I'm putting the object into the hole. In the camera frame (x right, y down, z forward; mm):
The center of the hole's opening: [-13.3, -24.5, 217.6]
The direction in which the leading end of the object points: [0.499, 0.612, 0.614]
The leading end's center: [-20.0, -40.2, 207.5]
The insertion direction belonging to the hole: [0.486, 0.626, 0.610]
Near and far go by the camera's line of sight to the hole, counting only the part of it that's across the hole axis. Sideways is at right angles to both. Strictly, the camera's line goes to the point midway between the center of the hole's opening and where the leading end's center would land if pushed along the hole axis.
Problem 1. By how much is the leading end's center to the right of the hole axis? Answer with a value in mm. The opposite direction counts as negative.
+4.2
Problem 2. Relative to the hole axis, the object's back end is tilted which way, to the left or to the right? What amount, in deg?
1 degree left
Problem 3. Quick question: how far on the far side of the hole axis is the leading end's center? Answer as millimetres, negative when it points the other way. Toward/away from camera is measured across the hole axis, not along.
+2.2
